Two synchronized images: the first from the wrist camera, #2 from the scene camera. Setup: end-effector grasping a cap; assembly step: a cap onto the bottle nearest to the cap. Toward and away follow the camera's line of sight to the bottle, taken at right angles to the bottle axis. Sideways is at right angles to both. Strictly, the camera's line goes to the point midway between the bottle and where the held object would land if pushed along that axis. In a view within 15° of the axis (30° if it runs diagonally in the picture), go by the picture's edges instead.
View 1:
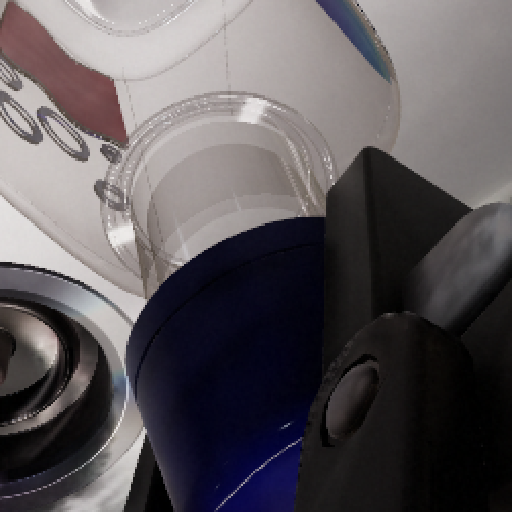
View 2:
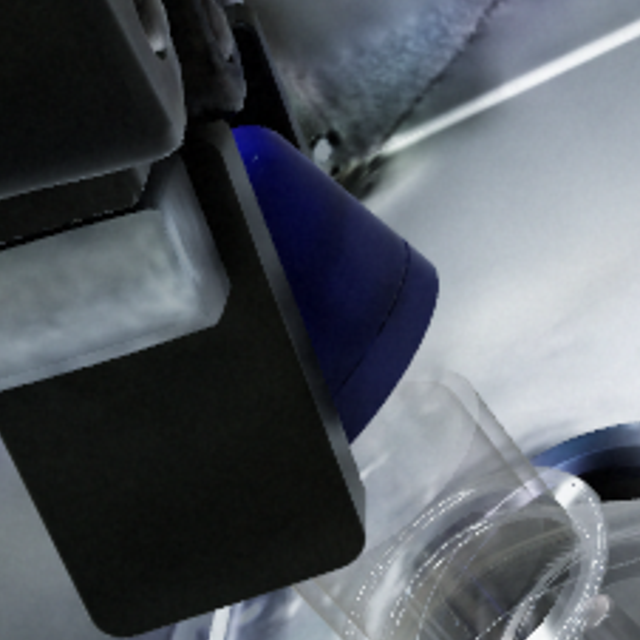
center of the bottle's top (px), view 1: (255, 288)
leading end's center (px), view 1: (270, 326)
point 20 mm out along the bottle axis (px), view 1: (295, 398)
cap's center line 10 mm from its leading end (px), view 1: (305, 397)
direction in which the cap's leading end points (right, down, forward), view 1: [-0.42, -0.65, 0.63]
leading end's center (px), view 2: (319, 390)
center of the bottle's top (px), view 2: (365, 462)
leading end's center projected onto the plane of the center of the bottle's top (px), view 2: (381, 464)
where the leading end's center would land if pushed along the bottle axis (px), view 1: (251, 272)

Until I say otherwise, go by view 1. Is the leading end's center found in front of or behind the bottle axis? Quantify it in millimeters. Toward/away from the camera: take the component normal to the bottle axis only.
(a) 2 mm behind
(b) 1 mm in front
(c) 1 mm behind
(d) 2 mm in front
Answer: d

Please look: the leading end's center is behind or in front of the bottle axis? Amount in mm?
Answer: 2 mm in front

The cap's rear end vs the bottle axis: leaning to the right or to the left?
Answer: right

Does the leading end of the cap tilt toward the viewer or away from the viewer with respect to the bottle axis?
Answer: toward
